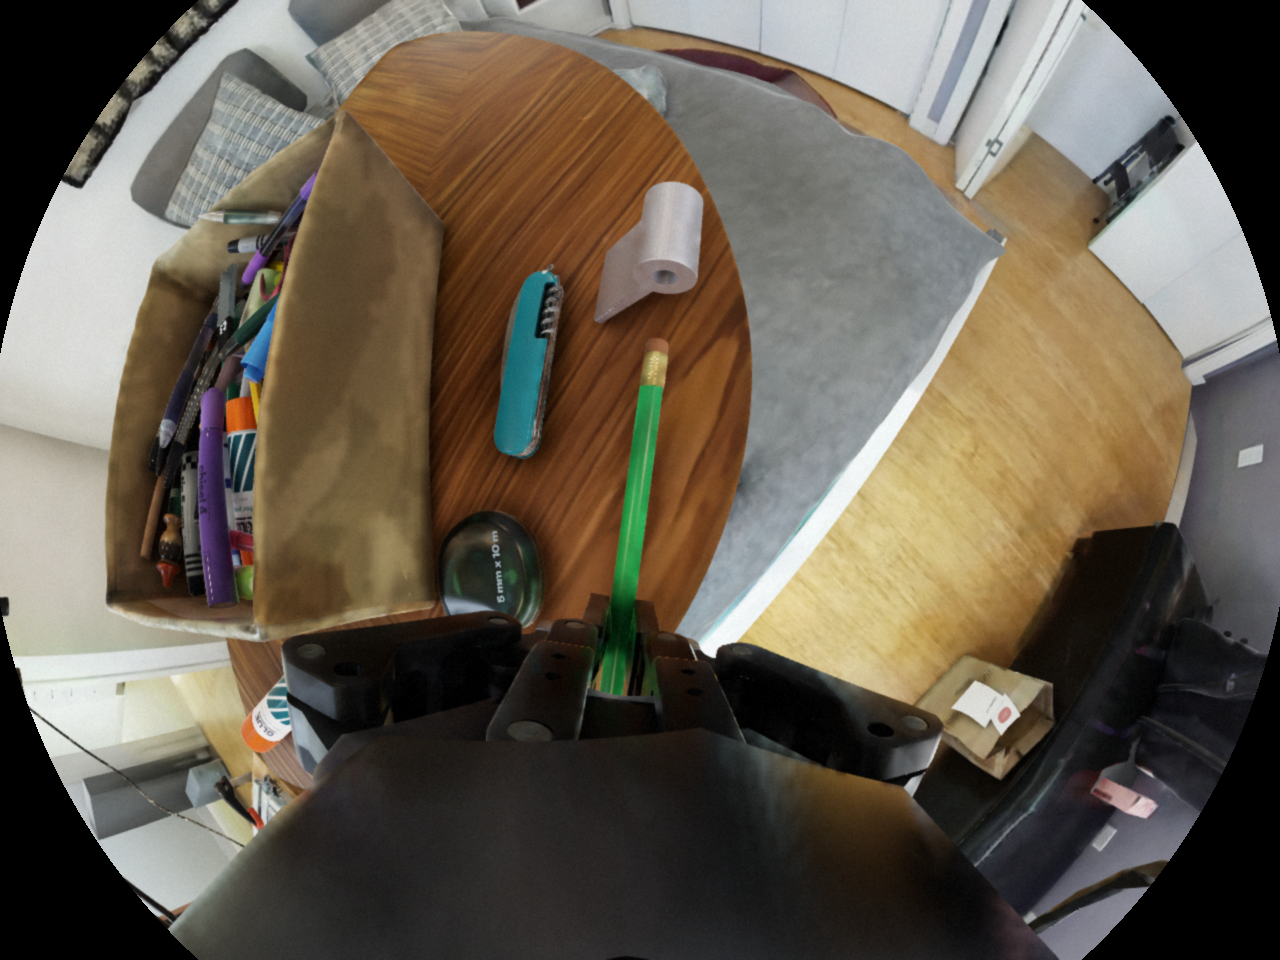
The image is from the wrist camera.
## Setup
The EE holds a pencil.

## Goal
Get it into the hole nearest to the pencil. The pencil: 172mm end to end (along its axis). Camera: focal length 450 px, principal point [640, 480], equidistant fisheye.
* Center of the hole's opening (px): [664, 277]
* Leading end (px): [657, 341]
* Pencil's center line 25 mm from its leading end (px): [649, 403]
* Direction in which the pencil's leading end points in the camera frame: [0.13, -0.99, 0.11]
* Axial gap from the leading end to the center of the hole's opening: 26.5 mm
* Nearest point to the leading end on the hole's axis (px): [657, 336]
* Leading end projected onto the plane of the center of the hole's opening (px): [665, 282]

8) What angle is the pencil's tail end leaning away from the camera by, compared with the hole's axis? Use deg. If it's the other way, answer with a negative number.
1

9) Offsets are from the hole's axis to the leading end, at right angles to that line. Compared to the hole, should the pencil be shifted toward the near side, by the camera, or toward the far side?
Toward the near side, 3.7 mm.

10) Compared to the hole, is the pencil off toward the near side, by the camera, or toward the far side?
Toward the far side, 3.7 mm.
